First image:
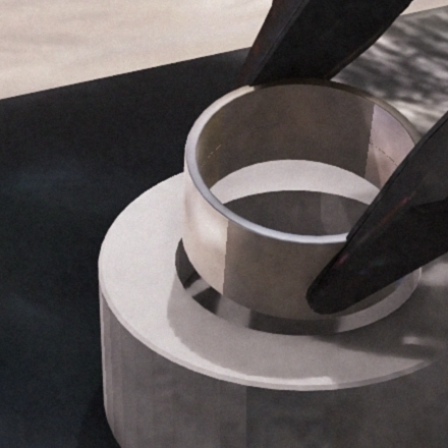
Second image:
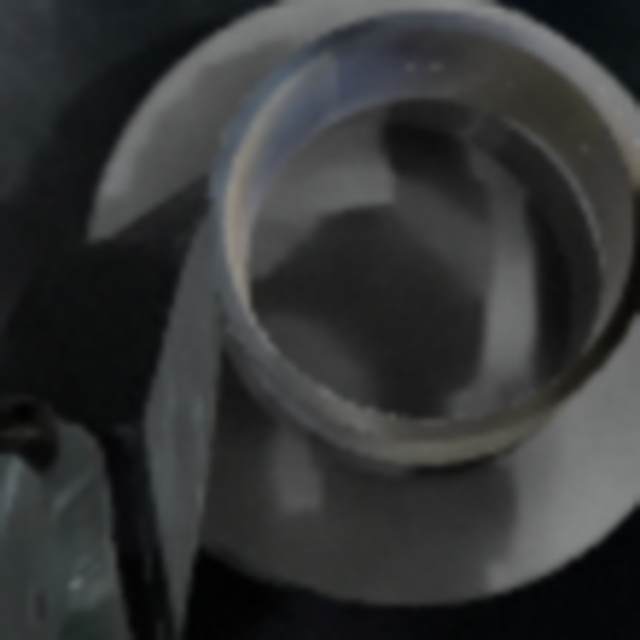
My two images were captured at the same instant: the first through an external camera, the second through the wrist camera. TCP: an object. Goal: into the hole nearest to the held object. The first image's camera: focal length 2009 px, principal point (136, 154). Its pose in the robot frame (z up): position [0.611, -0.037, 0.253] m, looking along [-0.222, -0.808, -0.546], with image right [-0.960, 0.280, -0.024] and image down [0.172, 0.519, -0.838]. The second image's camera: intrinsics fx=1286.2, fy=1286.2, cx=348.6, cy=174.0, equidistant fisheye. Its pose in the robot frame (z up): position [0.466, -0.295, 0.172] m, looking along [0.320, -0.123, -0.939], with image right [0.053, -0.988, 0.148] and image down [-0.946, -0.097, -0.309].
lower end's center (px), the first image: (299, 233)
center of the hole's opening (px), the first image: (298, 259)
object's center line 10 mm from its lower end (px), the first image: (303, 194)
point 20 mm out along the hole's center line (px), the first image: (300, 169)
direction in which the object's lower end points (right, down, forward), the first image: [-0.02, 0.73, 0.68]
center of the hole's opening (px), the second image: (412, 276)
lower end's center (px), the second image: (425, 266)
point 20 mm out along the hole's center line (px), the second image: (451, 228)
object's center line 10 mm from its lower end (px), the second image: (428, 241)
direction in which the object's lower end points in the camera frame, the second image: [0.03, 0.33, 0.95]
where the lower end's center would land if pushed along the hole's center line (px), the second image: (415, 278)
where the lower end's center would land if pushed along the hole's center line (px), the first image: (298, 258)
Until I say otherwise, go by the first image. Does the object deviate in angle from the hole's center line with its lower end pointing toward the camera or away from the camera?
away
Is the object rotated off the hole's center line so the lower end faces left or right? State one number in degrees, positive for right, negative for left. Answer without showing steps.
-3
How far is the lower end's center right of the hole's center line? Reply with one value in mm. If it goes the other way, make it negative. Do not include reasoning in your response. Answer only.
0
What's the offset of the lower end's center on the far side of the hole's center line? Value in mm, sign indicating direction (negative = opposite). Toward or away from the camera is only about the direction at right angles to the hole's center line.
0
